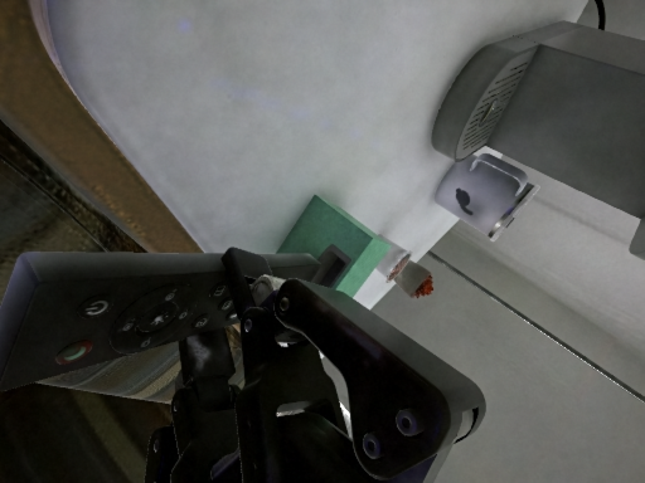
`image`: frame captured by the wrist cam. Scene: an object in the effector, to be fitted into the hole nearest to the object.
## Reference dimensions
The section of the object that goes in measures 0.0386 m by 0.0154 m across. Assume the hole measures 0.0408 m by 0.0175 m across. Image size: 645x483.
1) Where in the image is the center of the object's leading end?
(301, 279)

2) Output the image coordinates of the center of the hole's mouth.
(320, 278)

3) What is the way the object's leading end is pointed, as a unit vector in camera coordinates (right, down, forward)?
[0.46, 0.04, 0.89]

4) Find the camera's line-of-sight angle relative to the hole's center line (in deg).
28.3

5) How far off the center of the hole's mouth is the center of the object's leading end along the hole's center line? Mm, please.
2 mm

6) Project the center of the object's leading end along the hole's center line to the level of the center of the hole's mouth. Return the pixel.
(302, 279)

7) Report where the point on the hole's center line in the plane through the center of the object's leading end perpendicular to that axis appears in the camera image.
(319, 278)

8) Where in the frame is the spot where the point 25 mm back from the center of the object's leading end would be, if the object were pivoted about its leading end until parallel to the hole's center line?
(281, 279)

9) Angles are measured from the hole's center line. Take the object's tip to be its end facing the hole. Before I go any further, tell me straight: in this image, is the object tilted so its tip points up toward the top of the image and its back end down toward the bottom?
Yes

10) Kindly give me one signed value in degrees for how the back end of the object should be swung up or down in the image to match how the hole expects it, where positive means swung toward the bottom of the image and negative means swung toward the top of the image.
-4.3°

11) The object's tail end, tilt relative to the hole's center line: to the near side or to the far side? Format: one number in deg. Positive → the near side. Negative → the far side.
+0.7

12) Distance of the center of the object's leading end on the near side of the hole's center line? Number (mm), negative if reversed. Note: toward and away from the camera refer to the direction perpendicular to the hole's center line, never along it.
-15

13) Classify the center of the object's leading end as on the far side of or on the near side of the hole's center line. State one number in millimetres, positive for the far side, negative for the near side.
+15

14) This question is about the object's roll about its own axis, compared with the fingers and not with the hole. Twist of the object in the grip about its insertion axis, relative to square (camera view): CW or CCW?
CCW
